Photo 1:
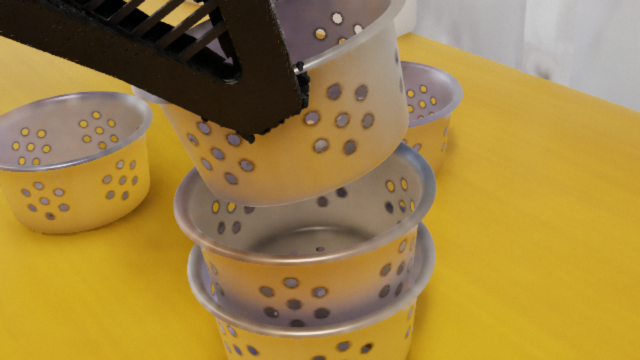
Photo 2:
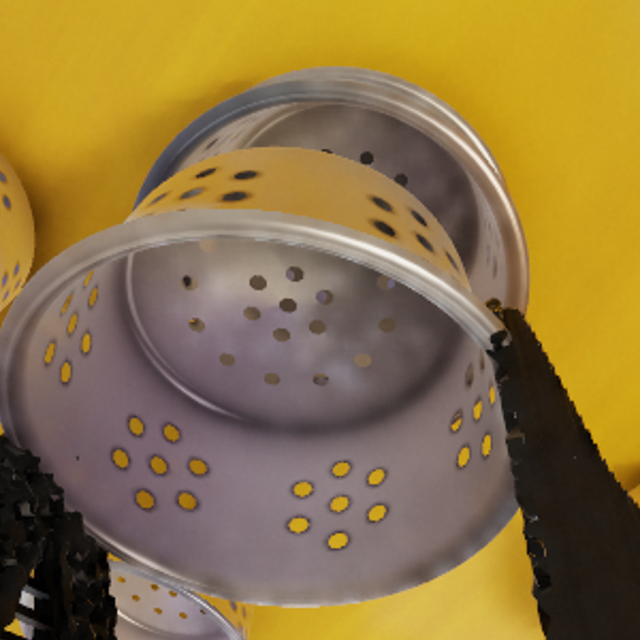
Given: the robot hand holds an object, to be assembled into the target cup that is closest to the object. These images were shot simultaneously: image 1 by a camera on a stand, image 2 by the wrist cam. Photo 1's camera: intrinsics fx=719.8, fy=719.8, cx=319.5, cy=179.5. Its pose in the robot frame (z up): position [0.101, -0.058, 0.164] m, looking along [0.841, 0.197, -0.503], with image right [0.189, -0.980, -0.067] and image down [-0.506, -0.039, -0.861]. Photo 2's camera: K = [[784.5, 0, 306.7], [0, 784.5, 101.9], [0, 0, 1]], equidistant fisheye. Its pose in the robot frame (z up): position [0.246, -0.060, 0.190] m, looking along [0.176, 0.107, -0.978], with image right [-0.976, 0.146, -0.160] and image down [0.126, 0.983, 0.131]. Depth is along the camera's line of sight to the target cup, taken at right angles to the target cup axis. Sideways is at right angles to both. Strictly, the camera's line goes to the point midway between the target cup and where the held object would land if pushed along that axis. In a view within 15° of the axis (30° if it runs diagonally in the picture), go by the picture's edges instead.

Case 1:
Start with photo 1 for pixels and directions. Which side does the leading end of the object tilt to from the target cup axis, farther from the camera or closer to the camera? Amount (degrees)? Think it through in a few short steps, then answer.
Leading end at (307, 149)
10 mm back along its center line: (296, 118)
If it were straight, that would be at (304, 117)
The difference has a component of 0.5 px farther from the camera
At about 1.55 px/mm, that's 0.5 / 1.55 = 0.3 mm
Its rear end leans asin(0.3 / 10) = 2° that way, so its leading end points closer to the camera
Final answer: closer, 2 degrees
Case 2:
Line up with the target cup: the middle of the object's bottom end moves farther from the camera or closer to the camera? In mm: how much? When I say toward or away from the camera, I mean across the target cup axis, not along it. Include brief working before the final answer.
Photo 1: leading end at (307, 149), target cup at (303, 182)
Photo 2: leading end at (288, 303), target cup at (320, 289)
Let g be the gap along the axis, d the offset away from photo 1's camera, and s the offset to the right in photo 1
s ≈ 2.0 mm
In photo 1 it looks 9.3 mm out along the axis: 0.86 g + 0.51 d = 9.3
In photo 2 it looks -4.0 mm across the axis (right is positive): -0.73 d - 0.68 s = -4.0
Solving: g = 8.7 mm, d = 3.6 mm
Final answer: closer, 3.6 mm
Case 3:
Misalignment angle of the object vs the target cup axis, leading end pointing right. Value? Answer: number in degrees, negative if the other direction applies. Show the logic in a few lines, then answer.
Leading end at (307, 149)
10 mm back along its center line: (296, 118)
If it were straight, that would be at (304, 117)
The difference has a component of 8.4 px left
At about 3.62 px/mm, that's 8.4 / 3.62 = 2.3 mm
Its rear end leans asin(2.3 / 10) = 13° that way, so its leading end points right
Final answer: 13
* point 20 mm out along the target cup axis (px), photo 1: (297, 119)
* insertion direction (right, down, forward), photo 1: [0.07, 0.86, 0.50]
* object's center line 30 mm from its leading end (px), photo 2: (262, 427)
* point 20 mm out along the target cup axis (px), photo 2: (301, 335)
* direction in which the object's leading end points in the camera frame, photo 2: [0.10, -0.35, 0.93]
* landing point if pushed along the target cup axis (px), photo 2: (297, 285)
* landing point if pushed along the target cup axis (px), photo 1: (310, 176)
